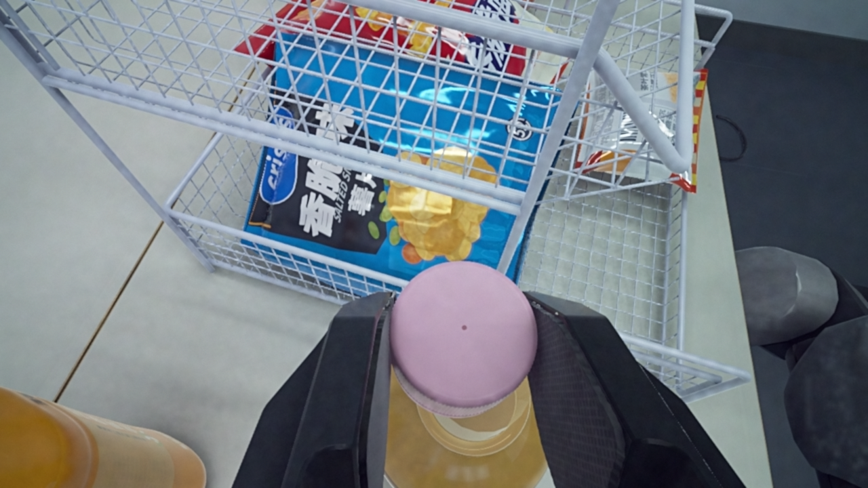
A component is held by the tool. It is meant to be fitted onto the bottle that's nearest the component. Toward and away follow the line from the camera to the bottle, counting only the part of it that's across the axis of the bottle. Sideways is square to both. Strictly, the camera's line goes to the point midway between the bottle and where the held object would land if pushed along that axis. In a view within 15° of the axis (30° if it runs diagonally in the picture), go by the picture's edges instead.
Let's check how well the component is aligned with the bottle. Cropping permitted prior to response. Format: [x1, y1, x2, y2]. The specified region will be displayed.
[250, 208, 530, 488]
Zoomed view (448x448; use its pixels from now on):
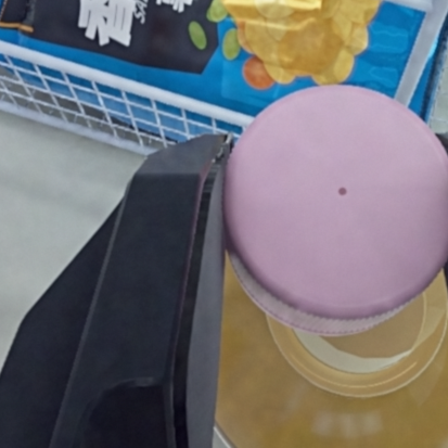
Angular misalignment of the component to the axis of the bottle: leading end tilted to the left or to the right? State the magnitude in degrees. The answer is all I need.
Left, 2 deg
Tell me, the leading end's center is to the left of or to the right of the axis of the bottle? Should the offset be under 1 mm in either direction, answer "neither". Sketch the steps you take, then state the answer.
Leading end at [328, 225], bottle at [370, 272]
Gap along the axis ≈ 9.0 mm
Pushed straight on, it lands at [323, 242]
Its miss has a component of 54.8 px to the left
Scale that way ≈ 6.71 px/mm
Offset = 54.8 / 6.71 = 8.2 mm
Final answer: Left
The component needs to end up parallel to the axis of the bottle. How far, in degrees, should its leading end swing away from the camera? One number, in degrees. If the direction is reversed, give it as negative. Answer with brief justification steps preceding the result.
If it were straight, the component would be seen about 17° from end-on
It's seen about 14° from end-on
Its back end leans 17 - 14 = 3° nearer to the camera, so its leading end points further from the camera
Final answer: -3
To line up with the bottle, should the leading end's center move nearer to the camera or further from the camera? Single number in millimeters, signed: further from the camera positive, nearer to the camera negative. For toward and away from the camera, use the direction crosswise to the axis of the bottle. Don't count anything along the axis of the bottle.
-1.0
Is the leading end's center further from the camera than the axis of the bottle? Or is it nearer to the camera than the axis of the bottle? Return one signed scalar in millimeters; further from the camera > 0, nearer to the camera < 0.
1.0
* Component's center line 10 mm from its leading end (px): [335, 208]
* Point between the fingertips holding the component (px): [327, 138]
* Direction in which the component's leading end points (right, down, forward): [-0.05, 0.44, 0.90]
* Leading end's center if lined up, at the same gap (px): [379, 257]
